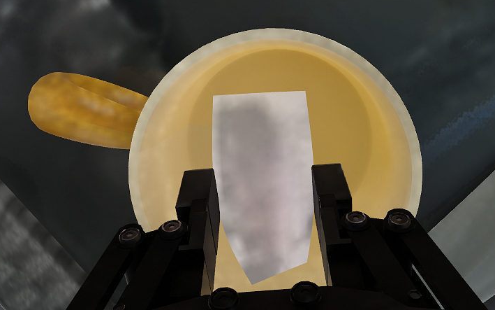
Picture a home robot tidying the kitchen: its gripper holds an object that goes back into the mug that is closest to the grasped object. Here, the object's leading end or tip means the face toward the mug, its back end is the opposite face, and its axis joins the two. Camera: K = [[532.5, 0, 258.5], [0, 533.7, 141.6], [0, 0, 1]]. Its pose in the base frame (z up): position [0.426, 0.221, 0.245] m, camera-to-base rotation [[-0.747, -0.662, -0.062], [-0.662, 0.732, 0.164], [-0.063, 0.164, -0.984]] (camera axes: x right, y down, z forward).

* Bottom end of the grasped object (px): (264, 199)
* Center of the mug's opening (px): (272, 179)
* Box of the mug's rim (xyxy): [135, 38, 411, 308]
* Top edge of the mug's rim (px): (273, 36)
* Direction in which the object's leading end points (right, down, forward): [0.02, 0.10, 0.99]
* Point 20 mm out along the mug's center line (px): (269, 196)
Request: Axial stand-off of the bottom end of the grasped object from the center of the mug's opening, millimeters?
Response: Unclear when looking along the axis: roughly 0 to 18 mm. A look from the side would help.
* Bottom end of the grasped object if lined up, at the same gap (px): (271, 185)
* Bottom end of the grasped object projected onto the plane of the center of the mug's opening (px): (265, 193)
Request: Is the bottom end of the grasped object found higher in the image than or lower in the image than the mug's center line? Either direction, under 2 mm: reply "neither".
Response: Lower
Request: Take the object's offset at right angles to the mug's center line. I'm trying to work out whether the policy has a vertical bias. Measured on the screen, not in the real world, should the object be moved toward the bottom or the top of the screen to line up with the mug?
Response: Top
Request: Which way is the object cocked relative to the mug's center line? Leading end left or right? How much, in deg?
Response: 2 degrees left
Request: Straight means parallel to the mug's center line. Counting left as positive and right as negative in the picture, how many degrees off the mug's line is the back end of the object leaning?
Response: -2°
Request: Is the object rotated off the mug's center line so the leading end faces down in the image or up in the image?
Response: Down
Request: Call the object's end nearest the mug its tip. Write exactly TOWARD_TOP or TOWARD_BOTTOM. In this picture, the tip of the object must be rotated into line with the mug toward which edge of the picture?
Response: TOWARD_TOP
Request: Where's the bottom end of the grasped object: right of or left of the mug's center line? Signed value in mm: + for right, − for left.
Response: -2.2
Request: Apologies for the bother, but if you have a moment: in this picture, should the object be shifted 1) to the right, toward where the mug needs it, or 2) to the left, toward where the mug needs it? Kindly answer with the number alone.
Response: 1
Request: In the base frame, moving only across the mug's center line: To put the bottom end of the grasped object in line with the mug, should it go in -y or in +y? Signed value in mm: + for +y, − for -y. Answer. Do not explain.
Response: -4.8
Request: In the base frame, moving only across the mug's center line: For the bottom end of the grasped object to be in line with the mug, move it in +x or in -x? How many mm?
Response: 1.3 mm +x
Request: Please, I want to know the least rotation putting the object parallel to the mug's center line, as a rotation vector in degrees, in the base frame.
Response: [-13, -9, 0]
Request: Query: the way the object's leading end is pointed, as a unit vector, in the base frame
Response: [-0.15, 0.23, -0.96]
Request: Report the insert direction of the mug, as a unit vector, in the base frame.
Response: [0.00, 0.00, -1.00]
